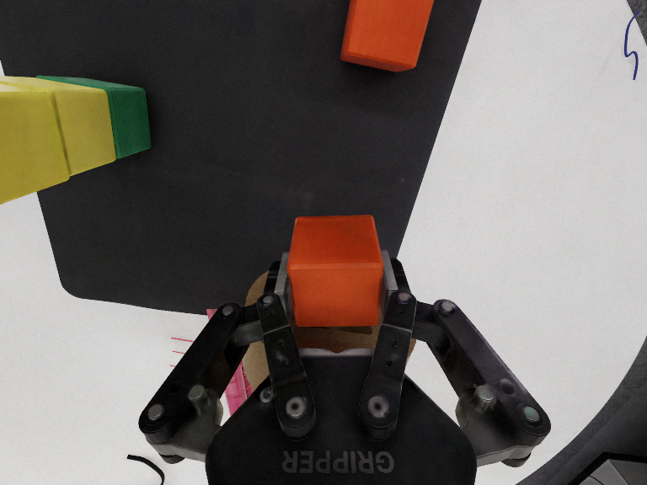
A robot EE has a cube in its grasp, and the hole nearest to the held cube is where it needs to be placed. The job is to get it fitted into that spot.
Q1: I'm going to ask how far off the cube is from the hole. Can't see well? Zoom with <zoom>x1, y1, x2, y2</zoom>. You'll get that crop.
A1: <zoom>230, 180, 440, 390</zoom>
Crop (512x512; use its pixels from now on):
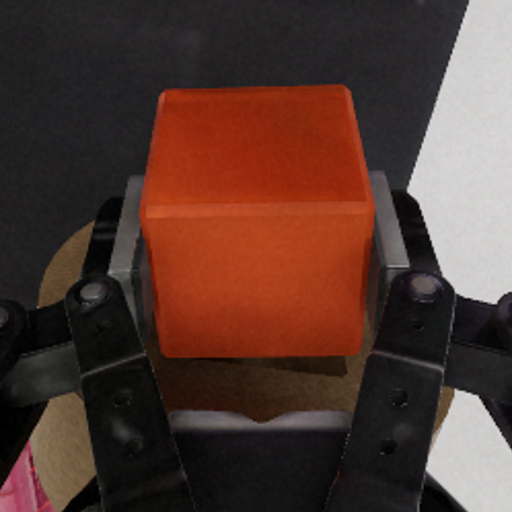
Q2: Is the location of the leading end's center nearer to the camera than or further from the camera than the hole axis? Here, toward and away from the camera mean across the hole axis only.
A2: Nearer
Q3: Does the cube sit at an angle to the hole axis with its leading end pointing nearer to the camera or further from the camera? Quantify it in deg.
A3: Further, 12°
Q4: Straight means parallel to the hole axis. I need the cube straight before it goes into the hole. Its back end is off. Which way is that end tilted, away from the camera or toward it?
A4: Toward the camera.
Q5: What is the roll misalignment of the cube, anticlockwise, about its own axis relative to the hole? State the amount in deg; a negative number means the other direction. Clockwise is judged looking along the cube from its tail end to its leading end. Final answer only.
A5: -1
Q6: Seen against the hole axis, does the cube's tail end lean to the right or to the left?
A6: Left
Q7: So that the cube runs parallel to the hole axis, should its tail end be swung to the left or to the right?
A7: Right
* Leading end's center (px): (259, 286)
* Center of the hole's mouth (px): (251, 303)
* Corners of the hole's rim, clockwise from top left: (170, 242), (324, 264), (349, 378), (158, 354)
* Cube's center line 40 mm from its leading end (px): (256, 172)
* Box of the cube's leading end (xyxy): [162, 224, 360, 361]
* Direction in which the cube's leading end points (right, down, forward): [0.04, 0.80, 0.60]
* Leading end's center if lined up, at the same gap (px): (259, 270)
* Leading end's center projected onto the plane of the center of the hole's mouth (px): (250, 320)
